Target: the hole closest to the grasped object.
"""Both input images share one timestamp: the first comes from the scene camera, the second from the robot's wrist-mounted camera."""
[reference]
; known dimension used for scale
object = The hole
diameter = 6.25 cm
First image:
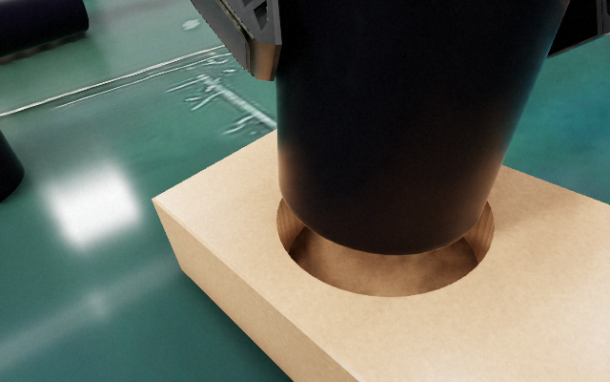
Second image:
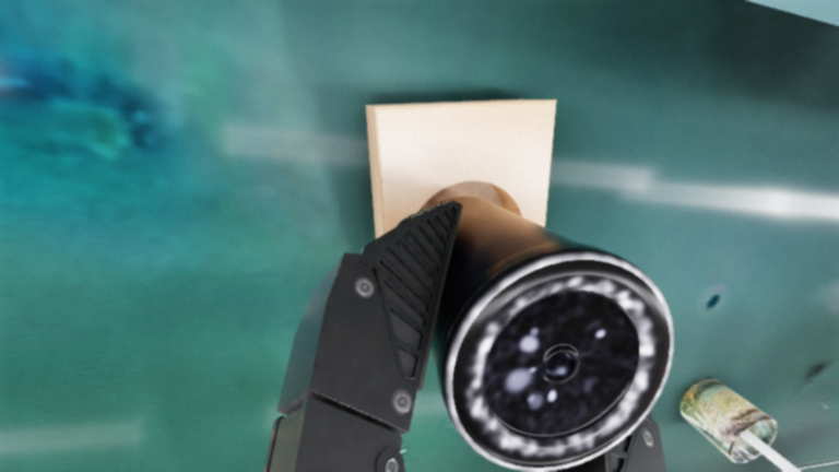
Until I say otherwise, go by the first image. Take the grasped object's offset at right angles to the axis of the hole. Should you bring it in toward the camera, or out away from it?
In toward the camera
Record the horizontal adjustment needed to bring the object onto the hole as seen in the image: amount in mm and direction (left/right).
0.9 mm right
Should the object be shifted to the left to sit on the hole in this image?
No
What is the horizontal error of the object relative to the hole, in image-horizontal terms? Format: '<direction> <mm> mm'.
left 0.9 mm
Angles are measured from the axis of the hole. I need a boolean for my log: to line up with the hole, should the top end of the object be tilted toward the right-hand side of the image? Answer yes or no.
no
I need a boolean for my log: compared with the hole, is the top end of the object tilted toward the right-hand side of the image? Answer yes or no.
yes
